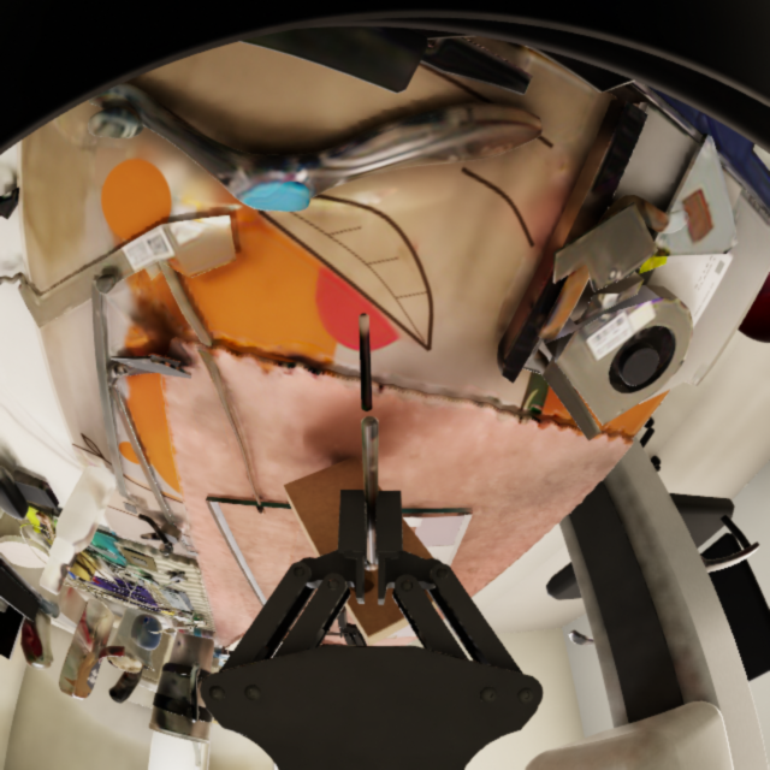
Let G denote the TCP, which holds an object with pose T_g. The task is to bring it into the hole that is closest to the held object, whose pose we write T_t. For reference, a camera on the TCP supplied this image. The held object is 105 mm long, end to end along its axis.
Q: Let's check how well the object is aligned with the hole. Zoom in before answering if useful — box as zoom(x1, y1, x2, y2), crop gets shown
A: zoom(300, 520, 430, 650)
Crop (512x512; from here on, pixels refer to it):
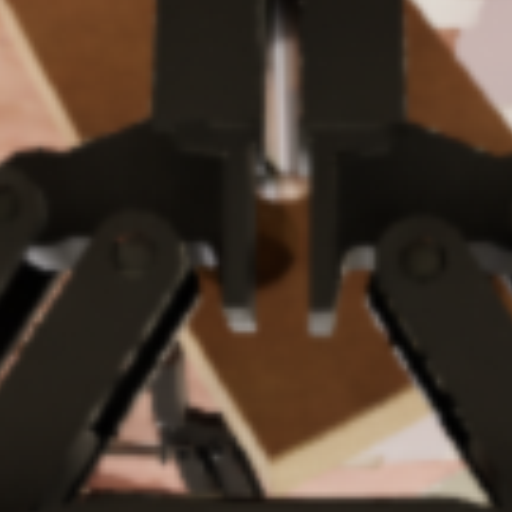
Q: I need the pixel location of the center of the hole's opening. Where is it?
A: [244, 241]
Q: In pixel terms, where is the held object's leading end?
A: [283, 166]
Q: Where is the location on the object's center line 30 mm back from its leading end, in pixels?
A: [277, 6]
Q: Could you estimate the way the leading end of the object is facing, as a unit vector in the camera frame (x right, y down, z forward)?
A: [-0.01, 0.81, 0.59]
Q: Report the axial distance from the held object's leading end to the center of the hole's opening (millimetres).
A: 27.5 mm
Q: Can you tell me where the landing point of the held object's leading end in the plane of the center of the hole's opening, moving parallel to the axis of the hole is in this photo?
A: [288, 267]
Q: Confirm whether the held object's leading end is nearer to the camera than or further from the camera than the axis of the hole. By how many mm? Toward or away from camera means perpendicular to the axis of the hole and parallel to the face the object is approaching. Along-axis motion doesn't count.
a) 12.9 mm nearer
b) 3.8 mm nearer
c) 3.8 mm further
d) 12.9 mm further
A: b
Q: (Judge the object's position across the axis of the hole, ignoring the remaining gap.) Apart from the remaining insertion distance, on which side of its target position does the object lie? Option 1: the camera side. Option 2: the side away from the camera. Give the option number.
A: 1
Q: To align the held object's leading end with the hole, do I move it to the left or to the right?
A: Left
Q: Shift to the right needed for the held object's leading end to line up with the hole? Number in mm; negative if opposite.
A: -4.9
